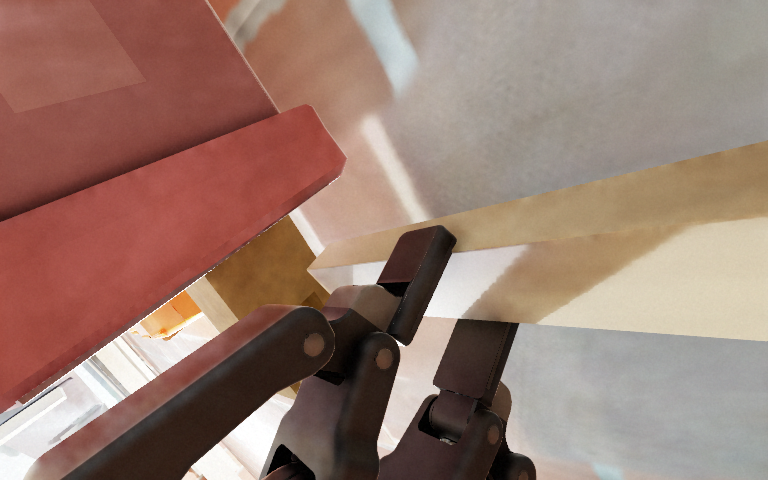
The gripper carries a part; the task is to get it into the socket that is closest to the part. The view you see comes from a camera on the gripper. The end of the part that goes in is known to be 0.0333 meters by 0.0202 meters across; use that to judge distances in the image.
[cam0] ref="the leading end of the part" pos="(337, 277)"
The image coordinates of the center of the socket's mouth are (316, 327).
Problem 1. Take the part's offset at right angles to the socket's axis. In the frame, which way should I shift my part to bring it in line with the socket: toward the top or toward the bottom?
bottom
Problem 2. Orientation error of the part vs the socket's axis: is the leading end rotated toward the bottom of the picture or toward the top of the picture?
up
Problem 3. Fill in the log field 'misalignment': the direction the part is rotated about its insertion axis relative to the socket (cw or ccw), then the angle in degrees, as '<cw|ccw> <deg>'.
ccw 9.5
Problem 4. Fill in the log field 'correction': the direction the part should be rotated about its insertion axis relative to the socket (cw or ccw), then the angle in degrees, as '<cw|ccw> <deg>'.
cw 9.5
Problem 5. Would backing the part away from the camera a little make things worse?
No
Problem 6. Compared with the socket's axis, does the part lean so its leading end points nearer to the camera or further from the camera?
further
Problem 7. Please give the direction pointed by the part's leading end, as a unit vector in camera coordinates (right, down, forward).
[-0.58, 0.11, 0.81]
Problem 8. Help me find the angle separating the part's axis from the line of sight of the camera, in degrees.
28.3
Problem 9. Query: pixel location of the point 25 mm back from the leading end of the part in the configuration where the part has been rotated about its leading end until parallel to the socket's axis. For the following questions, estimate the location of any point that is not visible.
(366, 274)
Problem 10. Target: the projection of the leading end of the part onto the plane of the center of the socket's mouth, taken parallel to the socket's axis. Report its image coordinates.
(302, 280)
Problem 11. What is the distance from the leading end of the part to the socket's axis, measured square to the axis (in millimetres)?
31.4
